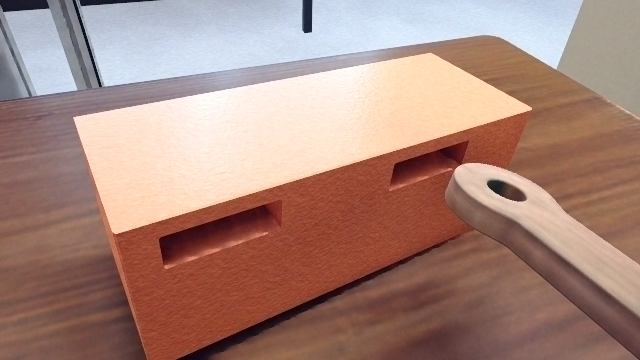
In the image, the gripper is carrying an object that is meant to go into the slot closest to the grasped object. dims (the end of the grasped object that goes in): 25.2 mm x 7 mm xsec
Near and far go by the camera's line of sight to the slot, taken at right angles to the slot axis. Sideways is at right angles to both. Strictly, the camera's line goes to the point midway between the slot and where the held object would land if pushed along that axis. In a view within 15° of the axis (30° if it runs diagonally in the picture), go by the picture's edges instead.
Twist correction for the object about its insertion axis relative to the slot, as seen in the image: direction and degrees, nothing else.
counterclockwise 11°
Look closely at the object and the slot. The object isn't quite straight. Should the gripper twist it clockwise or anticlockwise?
anticlockwise
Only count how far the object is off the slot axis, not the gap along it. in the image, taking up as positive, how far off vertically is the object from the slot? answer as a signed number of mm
+4 mm
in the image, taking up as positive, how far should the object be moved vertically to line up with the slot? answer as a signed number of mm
-4 mm
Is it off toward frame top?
Yes
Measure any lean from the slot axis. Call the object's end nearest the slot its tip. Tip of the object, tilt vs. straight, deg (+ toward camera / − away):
-6°
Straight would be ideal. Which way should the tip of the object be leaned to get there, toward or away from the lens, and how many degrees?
Toward the lens, 6°
